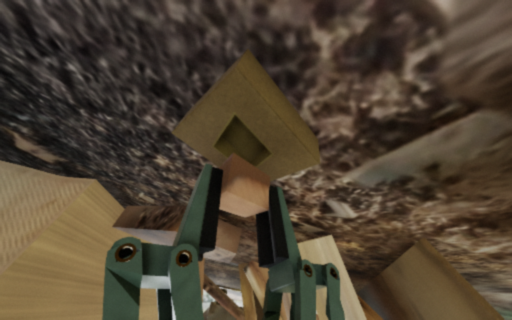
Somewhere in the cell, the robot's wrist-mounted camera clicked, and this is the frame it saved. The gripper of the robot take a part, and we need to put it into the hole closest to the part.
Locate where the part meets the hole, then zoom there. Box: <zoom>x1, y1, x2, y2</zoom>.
<zoom>170, 60, 340, 230</zoom>
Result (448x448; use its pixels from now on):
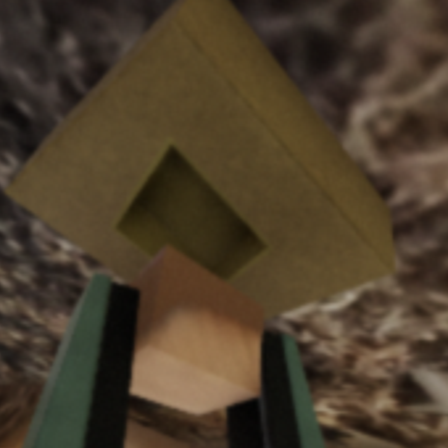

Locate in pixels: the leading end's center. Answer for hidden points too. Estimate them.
(190, 300)

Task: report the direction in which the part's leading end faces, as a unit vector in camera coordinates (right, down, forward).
[0.09, -0.84, 0.53]

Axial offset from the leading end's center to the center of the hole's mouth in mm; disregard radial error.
16.0 mm

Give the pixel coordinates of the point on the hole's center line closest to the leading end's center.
(177, 274)

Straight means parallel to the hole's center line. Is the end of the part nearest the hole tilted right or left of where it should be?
left

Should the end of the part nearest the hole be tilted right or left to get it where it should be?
right

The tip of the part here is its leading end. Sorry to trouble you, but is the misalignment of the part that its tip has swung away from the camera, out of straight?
No

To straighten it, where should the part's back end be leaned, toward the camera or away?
It should be leaned toward the camera.

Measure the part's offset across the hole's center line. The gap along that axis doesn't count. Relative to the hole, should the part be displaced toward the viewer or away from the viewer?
Toward the viewer

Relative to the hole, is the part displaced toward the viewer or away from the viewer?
Away from the viewer
